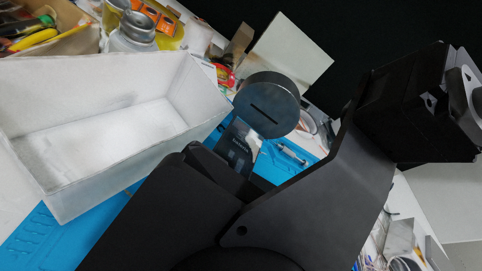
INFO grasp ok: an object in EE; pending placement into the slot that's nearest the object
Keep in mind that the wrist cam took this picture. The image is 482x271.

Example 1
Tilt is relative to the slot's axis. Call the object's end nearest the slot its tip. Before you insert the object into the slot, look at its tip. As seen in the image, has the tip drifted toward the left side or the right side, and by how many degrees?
The right side, 5 degrees
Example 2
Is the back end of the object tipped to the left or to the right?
left
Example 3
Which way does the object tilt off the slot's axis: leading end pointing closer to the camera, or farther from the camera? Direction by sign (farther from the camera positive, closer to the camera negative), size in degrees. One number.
2
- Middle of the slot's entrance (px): [264, 114]
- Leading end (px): [249, 126]
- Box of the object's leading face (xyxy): [235, 114, 264, 138]
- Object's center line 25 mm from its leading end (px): [243, 139]
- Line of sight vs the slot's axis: 36 degrees
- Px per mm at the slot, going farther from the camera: 0.6
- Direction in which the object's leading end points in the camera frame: [0.32, -0.61, 0.73]
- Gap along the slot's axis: 34 mm
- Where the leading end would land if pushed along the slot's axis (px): [254, 111]
